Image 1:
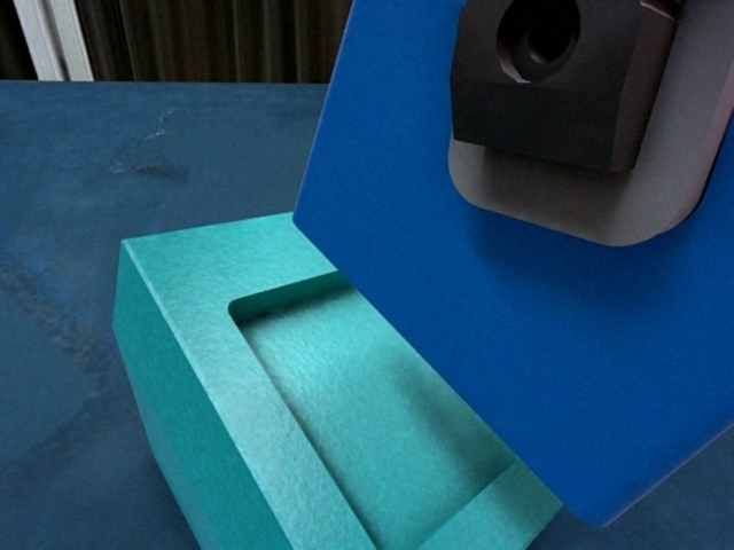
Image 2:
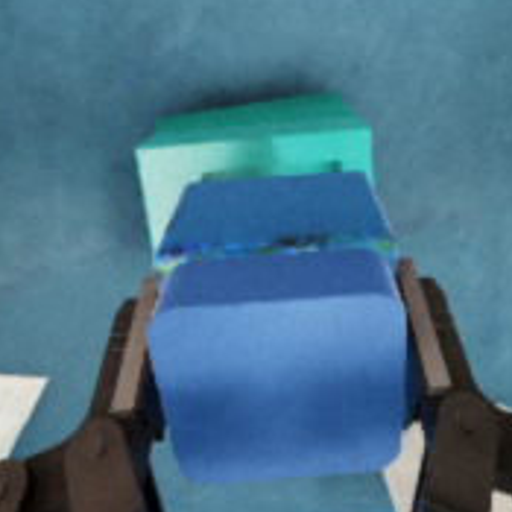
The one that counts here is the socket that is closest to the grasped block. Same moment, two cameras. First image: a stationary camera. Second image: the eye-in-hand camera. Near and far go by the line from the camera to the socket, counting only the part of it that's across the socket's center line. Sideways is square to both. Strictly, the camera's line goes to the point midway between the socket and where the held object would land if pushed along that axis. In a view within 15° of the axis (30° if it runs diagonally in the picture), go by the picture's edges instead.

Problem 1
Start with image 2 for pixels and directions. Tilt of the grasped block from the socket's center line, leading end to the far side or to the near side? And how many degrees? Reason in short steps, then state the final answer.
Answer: If it were straight, the grasped block would be seen about 26° from end-on
It's seen about 35° from end-on
Its back end leans 35 - 26 = 9° to the far side, so its leading end points to the near side
Answer: near side, 9 deg

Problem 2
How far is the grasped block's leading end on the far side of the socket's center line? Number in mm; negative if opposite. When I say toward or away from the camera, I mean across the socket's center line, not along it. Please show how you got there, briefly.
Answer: Image 2: leading end at (281, 253), socket at (278, 232)
Image 1: leading end at (520, 292), socket at (402, 366)
Let g be the gap along the axis, d the offset away from image 2's camera, and s the offset to the right in image 2
s ≈ 1.2 mm
In image 2 it looks 7.7 mm out along the axis: 0.4 g + 0.91 d - 0.01 s = 7.7
In image 1 it looks 24.5 mm out along the axis: 0.69 g + 0.26 d - 0.67 s = 24.5
Solving: g = 40.1 mm, d = -9.2 mm
Answer: -9.2

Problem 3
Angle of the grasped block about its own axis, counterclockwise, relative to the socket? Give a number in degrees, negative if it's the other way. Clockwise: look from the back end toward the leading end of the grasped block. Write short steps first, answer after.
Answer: Across its leading end, its midline runs from (195, 260) to (367, 247)
Matched to the socket, that would run from (195, 261) to (367, 246)
So it's rolled about 1° clockwise
Answer: -1
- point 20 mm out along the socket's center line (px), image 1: (442, 317)
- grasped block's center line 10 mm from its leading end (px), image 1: (549, 250)
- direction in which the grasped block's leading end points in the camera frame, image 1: [-0.32, 0.76, 0.56]
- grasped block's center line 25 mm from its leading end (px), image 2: (282, 299)
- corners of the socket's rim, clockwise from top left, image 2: (199, 172), (343, 159), (351, 288), (217, 302)
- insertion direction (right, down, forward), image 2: [-0.05, -0.23, 0.97]
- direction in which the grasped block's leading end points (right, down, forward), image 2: [-0.04, -0.37, 0.93]
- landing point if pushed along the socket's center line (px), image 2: (280, 214)
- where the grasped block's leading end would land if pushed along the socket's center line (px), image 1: (421, 399)

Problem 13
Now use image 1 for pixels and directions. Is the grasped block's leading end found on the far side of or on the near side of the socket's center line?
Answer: near side

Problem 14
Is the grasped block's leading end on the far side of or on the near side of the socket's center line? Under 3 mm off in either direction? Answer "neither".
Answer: near side
